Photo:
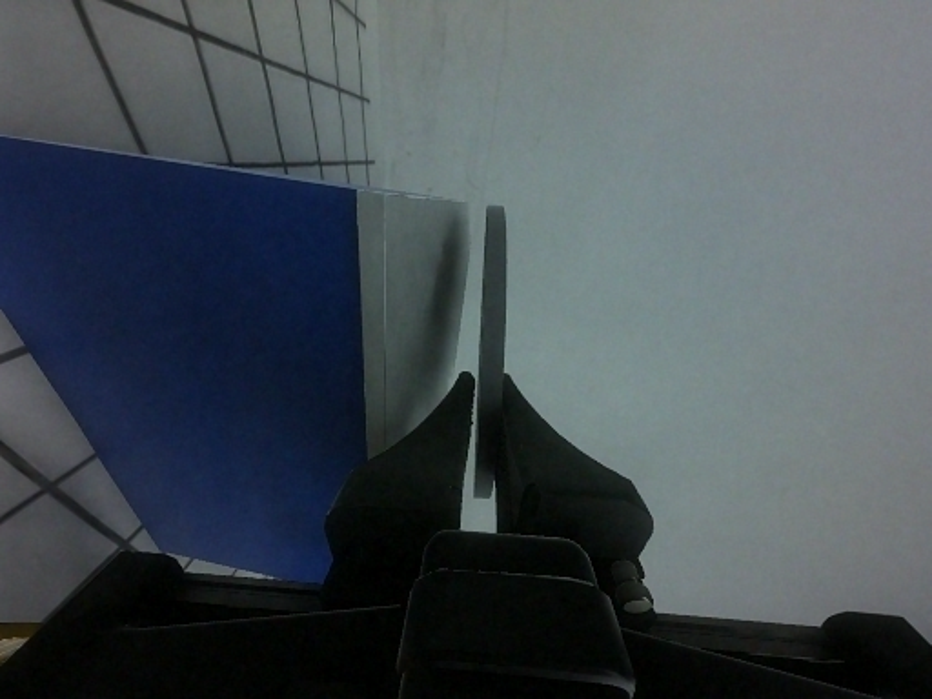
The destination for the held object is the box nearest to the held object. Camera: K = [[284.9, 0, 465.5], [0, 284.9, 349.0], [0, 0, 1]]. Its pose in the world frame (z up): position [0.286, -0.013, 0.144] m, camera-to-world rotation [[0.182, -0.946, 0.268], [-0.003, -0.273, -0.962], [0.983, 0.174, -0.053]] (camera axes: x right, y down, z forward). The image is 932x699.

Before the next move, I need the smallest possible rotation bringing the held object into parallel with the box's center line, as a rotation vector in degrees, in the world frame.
[1, -7, 0]
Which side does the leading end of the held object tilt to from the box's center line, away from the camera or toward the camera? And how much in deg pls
Toward, 1 degree
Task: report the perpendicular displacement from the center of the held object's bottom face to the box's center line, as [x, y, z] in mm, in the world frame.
[-6.5, -13.0, 0.0]
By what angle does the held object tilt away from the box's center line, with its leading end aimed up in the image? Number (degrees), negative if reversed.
-7
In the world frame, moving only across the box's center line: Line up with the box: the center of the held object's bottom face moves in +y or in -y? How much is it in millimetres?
Hard to tell from this view: probably between 22.0 mm -y and 3.0 mm -y. I'd look again from closer, or from another side.
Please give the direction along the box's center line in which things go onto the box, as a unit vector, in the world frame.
[0.00, 0.00, -1.00]
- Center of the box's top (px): [441, 360]
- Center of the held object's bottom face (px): [479, 351]
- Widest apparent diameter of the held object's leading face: 292 px
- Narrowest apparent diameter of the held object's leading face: 4 px
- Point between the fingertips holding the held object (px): [486, 389]
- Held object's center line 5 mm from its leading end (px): [488, 351]
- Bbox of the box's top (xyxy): [384, 191, 476, 615]
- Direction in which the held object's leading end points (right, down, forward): [-1.00, -0.05, 0.04]
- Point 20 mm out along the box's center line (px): [473, 366]
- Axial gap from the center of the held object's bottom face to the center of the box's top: 22.1 mm
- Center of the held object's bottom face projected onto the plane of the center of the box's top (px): [442, 344]
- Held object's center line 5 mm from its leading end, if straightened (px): [488, 352]
